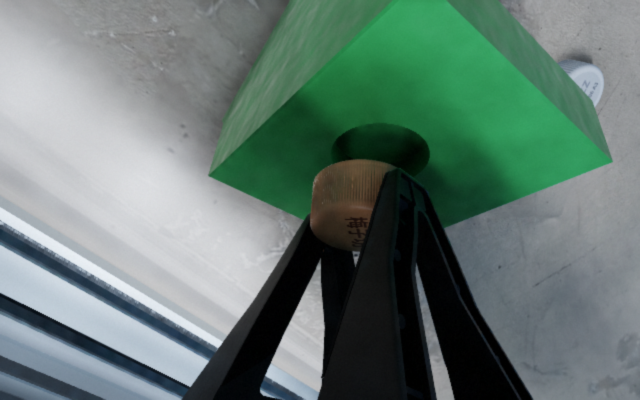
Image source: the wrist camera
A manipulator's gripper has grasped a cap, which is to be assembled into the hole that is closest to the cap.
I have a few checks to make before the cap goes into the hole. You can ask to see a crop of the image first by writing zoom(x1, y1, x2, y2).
zoom(260, 20, 500, 260)
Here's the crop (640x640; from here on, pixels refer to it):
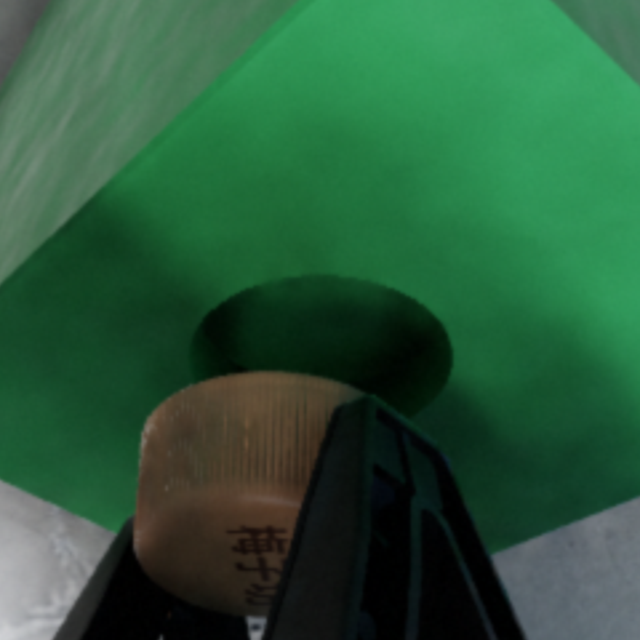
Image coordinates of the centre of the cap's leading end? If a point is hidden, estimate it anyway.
(272, 448)
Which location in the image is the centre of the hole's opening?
(318, 365)
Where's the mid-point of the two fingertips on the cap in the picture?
(268, 488)
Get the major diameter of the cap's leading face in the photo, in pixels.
265
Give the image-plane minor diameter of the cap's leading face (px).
142
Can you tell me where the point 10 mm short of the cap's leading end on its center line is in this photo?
(270, 524)
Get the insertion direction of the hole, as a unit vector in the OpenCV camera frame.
[0.10, -0.84, 0.53]
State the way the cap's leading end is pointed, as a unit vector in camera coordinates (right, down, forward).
[0.08, -0.86, 0.51]
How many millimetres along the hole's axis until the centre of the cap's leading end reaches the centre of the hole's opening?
15.3 mm
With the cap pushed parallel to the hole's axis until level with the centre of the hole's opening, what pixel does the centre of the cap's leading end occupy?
(278, 344)
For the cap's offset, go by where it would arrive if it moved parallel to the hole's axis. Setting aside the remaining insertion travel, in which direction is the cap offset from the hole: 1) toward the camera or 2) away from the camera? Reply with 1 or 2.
1
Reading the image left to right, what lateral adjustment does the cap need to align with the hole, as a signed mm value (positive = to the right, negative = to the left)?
+5.0 mm
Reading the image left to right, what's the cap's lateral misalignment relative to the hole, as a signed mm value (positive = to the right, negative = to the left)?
-5.0 mm
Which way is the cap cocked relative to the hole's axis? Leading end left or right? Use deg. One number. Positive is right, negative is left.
-1
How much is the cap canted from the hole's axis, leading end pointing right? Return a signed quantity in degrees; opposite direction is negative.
-1
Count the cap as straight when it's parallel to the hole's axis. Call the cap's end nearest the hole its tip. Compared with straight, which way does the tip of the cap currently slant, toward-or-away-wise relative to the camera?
Toward the camera
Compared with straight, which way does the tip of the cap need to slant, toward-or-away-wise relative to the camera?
Away from the camera
